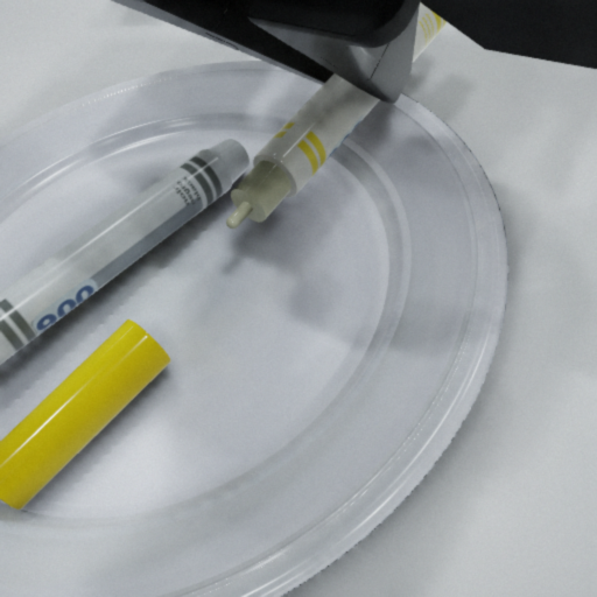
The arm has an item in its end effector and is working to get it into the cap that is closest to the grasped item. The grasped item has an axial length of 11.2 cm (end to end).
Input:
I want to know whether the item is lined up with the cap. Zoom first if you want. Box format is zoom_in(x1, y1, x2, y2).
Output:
zoom_in(80, 140, 380, 440)
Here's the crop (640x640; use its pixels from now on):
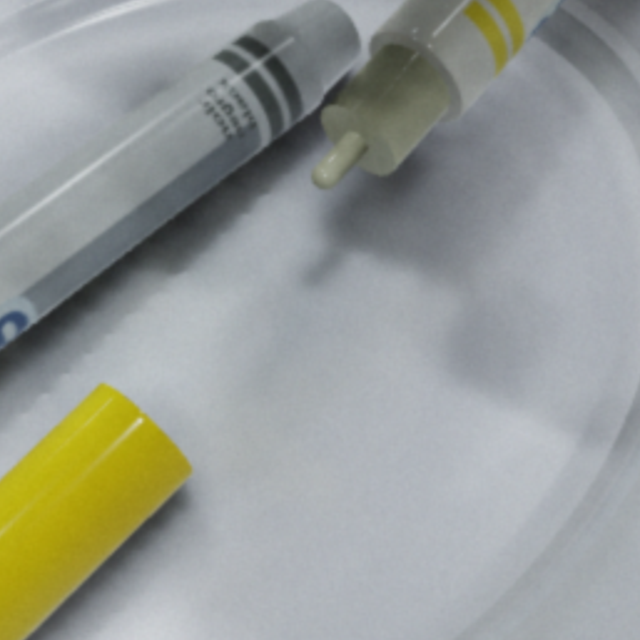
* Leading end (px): (316, 185)
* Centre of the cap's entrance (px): (147, 428)
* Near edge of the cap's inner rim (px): (154, 423)
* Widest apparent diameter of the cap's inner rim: 124 px
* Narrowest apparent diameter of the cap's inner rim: 16 px
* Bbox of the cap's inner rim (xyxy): [102, 384, 192, 471]
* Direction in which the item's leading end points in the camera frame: [-0.57, 0.72, -0.40]
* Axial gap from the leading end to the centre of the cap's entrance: 32 mm
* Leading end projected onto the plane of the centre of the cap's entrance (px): (110, 380)
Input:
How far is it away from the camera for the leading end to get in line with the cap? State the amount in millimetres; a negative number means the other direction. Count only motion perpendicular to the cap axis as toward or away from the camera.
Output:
7
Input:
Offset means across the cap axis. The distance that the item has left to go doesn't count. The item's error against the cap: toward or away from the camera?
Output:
Toward
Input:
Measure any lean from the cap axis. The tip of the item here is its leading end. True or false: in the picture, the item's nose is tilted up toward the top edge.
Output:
False
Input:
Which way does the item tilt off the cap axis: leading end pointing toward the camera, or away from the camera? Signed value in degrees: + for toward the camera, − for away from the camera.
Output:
4.8
